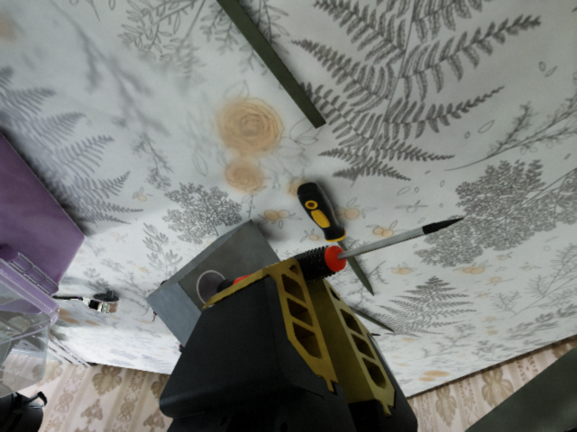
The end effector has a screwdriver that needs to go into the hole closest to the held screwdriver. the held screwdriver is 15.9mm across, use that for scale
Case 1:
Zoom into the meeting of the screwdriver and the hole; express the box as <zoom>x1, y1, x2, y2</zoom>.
<zoom>160, 240, 260, 340</zoom>
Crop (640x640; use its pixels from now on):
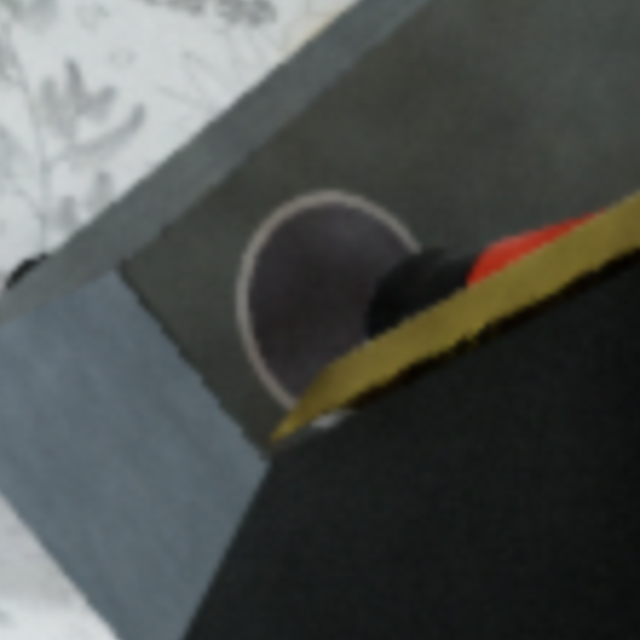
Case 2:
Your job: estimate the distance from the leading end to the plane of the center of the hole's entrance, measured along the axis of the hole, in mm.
9.7
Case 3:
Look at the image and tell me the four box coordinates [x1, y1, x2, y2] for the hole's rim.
[247, 203, 432, 420]
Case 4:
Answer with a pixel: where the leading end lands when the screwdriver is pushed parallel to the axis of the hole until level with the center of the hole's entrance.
(372, 357)
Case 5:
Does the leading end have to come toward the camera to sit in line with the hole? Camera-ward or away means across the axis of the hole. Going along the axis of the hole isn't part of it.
yes
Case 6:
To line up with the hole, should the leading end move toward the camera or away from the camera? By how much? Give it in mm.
1.3 mm toward
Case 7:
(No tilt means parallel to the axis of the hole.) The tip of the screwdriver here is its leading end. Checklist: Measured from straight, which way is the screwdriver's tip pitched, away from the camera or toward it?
The tip is pitched 9° away from the camera.
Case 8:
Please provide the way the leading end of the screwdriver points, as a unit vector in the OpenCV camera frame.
[-0.62, 0.32, 0.71]
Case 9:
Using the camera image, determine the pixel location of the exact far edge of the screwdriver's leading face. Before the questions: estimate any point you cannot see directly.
(497, 306)
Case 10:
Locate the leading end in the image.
(431, 333)
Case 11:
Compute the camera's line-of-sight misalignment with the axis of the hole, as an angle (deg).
37
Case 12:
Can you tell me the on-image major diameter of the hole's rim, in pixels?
219
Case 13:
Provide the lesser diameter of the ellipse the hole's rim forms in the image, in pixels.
180
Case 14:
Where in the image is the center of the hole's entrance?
(343, 309)
